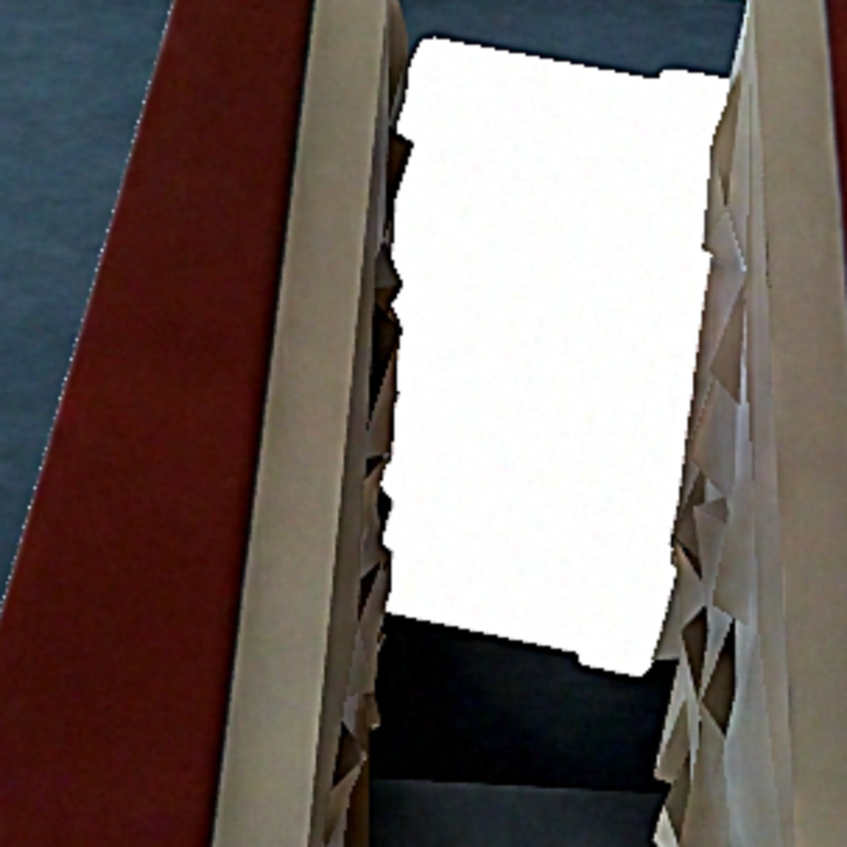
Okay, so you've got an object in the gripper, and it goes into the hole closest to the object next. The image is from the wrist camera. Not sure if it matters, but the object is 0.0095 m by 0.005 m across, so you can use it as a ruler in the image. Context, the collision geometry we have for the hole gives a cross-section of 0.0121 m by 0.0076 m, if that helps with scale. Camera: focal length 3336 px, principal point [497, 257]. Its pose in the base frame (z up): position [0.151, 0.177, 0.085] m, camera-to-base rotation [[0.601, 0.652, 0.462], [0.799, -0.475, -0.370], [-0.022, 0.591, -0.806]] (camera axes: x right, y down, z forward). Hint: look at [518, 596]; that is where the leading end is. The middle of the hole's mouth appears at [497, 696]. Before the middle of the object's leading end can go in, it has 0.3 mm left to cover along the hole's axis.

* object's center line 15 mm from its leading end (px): [550, 245]
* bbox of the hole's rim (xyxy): [294, 603, 693, 795]
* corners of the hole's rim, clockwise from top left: [313, 603], [689, 624], [693, 795], [294, 773]
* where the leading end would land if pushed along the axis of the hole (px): [518, 604]
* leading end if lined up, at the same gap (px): [498, 689]
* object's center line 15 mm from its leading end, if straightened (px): [544, 220]

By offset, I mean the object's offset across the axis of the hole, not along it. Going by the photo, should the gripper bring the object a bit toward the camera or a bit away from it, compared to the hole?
A bit toward the camera, 4.4 mm.

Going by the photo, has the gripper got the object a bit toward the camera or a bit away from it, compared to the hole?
A bit away from the camera, 4.4 mm.

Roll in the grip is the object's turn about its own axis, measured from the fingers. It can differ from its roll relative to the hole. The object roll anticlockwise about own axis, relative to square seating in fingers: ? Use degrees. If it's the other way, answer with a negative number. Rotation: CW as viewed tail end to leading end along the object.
-11

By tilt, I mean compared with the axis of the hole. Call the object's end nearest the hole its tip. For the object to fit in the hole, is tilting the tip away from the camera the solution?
No

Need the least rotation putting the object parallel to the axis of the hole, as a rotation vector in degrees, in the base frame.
[-3, -3, 1]

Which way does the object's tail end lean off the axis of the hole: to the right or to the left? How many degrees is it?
right, 1°

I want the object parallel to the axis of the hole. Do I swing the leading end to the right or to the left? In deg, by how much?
right, 1°

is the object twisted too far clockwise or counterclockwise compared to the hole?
clockwise

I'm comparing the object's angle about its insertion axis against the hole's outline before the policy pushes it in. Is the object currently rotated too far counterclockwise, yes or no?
No.

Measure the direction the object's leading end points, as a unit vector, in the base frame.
[0.76, -0.65, -0.08]
